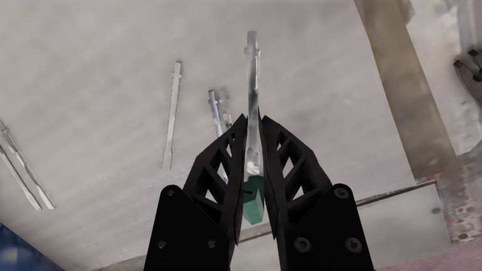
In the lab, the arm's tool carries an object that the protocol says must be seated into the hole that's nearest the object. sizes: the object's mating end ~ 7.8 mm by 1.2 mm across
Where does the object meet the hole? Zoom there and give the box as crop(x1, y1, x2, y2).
crop(190, 120, 290, 220)
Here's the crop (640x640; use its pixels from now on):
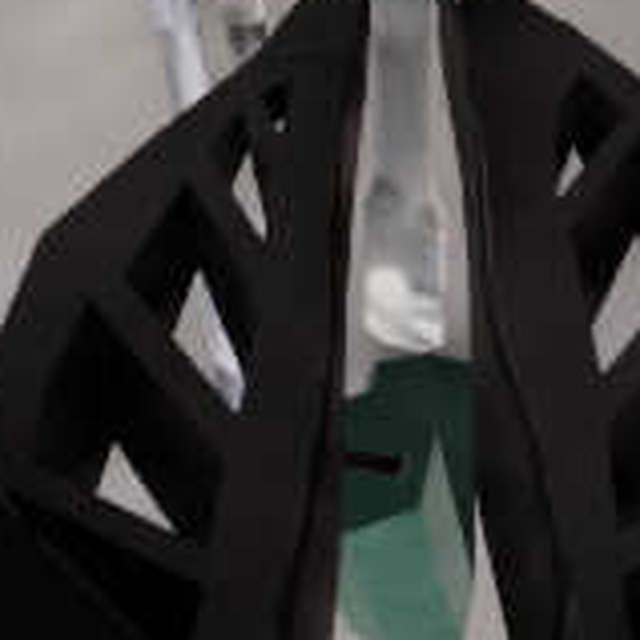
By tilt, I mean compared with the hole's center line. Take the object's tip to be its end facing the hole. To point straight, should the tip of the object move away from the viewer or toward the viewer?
away
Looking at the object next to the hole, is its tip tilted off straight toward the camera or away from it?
Its tip is tilted off toward the camera.
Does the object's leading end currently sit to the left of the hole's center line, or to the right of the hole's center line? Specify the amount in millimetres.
7.4 mm right
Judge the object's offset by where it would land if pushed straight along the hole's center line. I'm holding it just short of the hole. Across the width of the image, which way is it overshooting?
To the right.
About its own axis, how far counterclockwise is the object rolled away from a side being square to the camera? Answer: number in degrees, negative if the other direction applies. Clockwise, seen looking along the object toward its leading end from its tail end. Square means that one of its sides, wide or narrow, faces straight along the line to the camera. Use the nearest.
-18
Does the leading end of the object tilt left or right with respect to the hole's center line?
Left
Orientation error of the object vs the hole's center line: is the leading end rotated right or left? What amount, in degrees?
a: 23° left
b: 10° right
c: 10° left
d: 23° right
c
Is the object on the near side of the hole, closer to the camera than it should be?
No
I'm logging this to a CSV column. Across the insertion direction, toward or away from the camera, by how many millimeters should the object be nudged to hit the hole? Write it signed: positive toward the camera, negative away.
6.2
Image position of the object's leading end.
(403, 344)
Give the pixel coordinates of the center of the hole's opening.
(360, 459)
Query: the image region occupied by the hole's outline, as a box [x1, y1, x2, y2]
[319, 444, 402, 474]
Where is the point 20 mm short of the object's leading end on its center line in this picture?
(403, 206)
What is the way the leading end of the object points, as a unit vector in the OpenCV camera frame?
[0.03, 0.71, 0.70]
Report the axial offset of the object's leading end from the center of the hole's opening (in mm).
10.0
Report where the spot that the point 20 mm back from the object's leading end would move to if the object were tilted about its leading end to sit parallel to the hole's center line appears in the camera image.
(379, 254)
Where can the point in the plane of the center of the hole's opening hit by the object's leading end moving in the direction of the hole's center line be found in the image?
(413, 383)
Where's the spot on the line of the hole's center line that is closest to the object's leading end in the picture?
(347, 422)
